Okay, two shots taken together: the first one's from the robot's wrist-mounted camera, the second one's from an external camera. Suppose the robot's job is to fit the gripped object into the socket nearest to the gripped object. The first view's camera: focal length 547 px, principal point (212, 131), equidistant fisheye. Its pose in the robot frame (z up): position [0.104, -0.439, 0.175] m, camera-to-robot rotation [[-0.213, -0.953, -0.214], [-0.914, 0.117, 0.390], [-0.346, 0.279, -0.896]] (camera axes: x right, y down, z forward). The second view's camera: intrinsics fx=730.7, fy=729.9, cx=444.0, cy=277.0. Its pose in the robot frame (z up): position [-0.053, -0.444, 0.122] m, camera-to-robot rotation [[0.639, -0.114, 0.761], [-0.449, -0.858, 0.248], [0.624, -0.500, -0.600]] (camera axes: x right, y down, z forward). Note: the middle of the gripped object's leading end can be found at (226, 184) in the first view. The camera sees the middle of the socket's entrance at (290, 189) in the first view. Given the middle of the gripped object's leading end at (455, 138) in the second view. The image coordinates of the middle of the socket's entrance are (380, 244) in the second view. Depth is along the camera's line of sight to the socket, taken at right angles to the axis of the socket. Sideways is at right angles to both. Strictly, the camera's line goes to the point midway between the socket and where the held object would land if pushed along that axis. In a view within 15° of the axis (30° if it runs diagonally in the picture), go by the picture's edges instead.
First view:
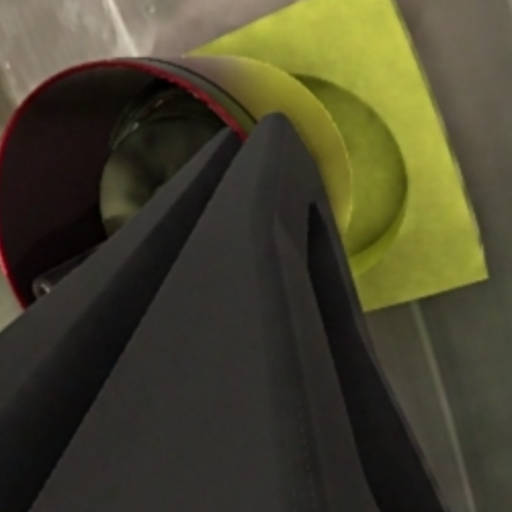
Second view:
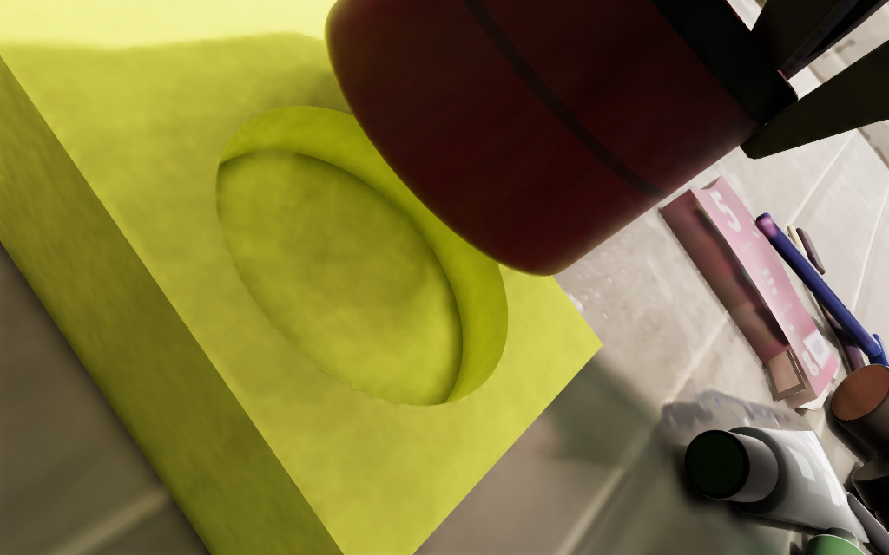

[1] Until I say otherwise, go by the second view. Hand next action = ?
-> Swing the gripped object's back end 9.3° nearer to the camera, pivoting on its leading end. Move the gripped object 4.8 mm toward the bottom of the picture and 14.1 mm nearer to the camera. Then push it straight in.
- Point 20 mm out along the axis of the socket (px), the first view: (273, 218)
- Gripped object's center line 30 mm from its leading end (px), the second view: (576, 30)
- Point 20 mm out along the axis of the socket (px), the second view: (443, 185)
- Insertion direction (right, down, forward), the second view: [-0.62, 0.50, 0.60]
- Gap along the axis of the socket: 20.6 mm
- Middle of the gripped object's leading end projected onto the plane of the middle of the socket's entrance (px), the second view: (393, 198)
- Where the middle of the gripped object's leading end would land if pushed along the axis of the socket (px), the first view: (249, 158)

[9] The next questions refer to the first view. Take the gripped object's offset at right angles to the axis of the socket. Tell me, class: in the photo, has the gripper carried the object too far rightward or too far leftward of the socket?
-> It has carried it too far leftward.

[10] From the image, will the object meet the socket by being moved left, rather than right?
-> No

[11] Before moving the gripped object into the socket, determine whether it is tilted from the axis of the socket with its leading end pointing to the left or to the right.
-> Right
